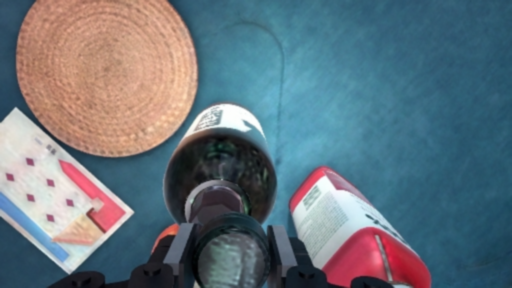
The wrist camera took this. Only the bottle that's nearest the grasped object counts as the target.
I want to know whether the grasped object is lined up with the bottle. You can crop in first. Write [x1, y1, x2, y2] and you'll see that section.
[150, 128, 310, 288]
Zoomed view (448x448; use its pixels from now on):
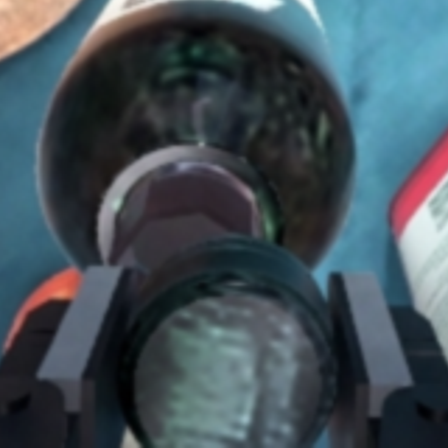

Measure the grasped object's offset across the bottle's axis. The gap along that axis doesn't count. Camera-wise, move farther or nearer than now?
Nearer

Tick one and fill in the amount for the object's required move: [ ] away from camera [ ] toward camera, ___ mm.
Toward camera, 4.0 mm

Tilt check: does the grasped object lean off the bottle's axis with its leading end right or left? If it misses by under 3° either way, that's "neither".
neither

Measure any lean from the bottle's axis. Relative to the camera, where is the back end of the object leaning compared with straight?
Toward the camera

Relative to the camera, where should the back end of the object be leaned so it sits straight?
Away from the camera
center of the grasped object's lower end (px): (230, 329)
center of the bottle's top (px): (185, 276)
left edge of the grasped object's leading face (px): (130, 324)
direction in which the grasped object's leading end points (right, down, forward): [-0.05, -0.10, 0.99]
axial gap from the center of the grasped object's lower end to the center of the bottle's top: 8.3 mm
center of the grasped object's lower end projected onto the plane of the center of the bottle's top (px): (230, 303)
